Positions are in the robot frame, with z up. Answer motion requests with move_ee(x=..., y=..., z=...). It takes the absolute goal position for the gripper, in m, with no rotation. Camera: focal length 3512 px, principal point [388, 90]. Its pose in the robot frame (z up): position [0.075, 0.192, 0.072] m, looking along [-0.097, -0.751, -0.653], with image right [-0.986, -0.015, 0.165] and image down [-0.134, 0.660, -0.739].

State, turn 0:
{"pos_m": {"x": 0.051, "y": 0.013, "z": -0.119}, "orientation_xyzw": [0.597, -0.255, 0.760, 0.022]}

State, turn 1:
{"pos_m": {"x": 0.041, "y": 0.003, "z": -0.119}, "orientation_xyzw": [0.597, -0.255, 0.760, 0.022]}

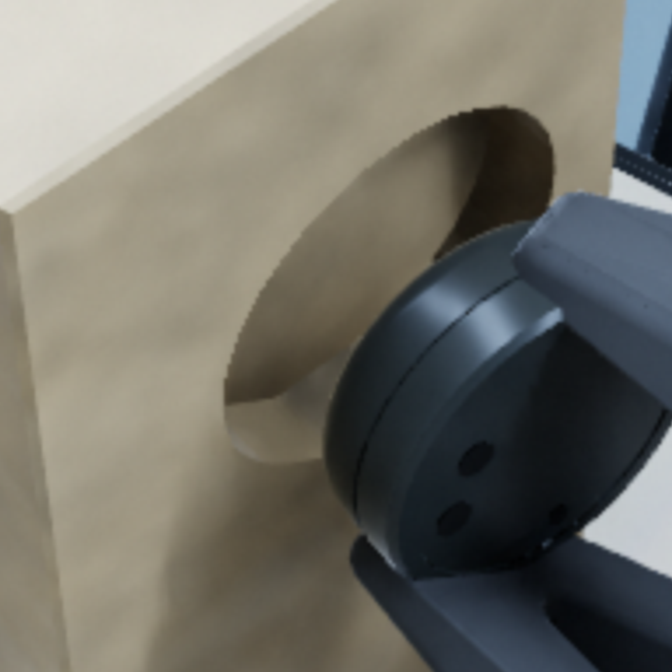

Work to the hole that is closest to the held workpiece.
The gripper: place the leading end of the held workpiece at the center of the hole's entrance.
move_ee(x=0.045, y=-0.001, z=-0.119)
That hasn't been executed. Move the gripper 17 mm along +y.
move_ee(x=0.041, y=0.020, z=-0.119)
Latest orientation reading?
[0.597, -0.255, 0.760, 0.022]
